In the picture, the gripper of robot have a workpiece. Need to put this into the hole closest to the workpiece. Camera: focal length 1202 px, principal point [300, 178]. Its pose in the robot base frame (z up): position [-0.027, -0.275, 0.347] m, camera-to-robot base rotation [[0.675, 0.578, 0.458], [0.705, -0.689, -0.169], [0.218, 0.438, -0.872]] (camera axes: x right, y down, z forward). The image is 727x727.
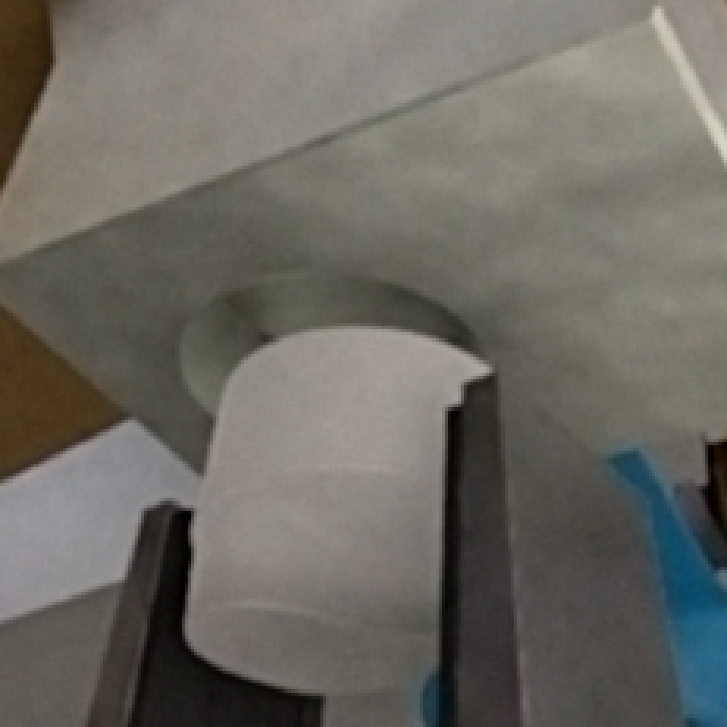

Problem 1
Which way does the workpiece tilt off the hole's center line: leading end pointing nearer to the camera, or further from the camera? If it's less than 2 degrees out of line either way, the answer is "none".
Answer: none
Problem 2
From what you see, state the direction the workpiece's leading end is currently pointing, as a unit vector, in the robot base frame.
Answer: [0.01, 0.44, -0.90]
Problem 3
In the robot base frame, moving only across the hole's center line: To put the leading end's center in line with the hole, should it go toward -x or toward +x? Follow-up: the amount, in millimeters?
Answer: 1.1 mm -x
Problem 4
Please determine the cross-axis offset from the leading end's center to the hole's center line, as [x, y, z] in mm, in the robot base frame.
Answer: [-1.1, -4.6, -2.3]
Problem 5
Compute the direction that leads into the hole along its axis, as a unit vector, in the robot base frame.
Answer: [0.00, 0.44, -0.90]
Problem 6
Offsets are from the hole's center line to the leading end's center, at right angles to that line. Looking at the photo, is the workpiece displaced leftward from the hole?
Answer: No
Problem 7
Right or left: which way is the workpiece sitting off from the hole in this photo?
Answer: right
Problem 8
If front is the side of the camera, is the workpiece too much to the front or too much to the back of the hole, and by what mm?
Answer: Too much to the front, 2.8 mm.
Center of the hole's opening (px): [334, 375]
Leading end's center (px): [371, 423]
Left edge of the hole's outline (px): [179, 357]
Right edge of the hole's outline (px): [492, 393]
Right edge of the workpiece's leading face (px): [522, 441]
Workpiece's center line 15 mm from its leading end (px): [359, 554]
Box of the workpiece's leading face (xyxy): [222, 327, 524, 505]
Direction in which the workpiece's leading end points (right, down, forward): [0.12, -0.69, 0.71]
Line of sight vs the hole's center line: 54 degrees
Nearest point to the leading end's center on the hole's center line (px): [327, 433]
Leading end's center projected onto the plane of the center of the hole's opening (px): [376, 364]
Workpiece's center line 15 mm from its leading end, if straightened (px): [359, 555]
